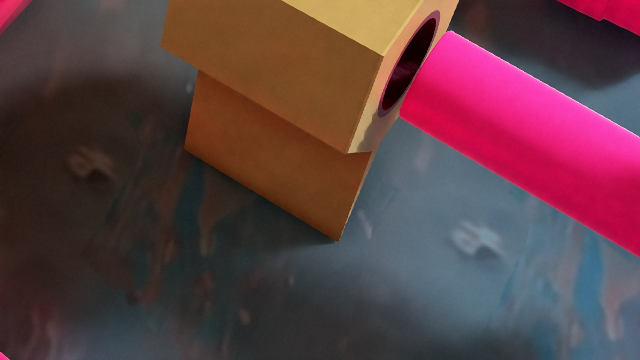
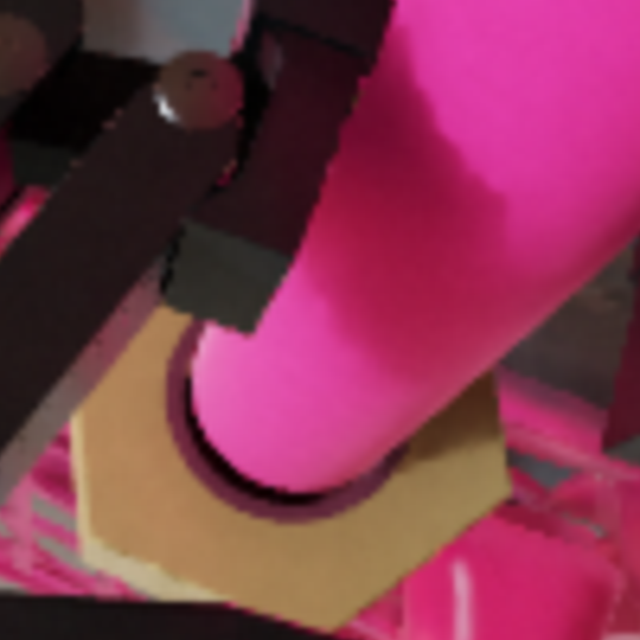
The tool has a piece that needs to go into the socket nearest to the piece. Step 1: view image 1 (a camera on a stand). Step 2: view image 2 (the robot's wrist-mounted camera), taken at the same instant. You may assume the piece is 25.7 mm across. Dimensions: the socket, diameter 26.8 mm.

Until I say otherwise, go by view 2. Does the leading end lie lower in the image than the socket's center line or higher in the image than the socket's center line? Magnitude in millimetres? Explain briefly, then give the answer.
Leading end at [299, 386], socket at [292, 397]
Gap along the axis ≈ 4.5 mm
Pushed straight in, it lands at [293, 392]
Its miss has a component of 4.6 px up in the image
Scale that way ≈ 7.96 px/mm
Offset = 4.6 / 7.96 = 0.6 mm
So: 0.6 mm higher
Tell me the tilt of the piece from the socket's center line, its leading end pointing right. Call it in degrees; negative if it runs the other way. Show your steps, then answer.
Leading end at [299, 386]
50 mm back along its center line: [400, 247]
If it were straight, that would be at [393, 284]
The difference has a component of 8.3 px right
At about 11.32 px/mm, that's 8.3 / 11.32 = 0.7 mm
Its rear end leans asin(0.7 / 50) = 1° that way, so its leading end points left
So: -1
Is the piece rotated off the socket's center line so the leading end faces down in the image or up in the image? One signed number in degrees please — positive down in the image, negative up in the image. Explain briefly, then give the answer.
Leading end at [299, 386]
50 mm back along its center line: [400, 247]
If it were straight, that would be at [393, 284]
The difference has a component of 37.6 px up in the image
At about 11.16 px/mm, that's 37.6 / 11.16 = 3.4 mm
Its rear end leans asin(3.4 / 50) = 4° that way, so its leading end points down in the image
So: 4
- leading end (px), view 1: [424, 73]
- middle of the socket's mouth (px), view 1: [409, 64]
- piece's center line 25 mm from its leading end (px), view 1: [508, 122]
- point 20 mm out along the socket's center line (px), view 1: [476, 101]
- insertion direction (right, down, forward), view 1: [-0.84, -0.50, 0.22]
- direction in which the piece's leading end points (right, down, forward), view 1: [-0.85, -0.51, 0.15]
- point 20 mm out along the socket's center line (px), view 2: [321, 366]
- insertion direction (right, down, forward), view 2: [-0.16, 0.43, 0.89]
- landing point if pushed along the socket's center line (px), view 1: [409, 65]
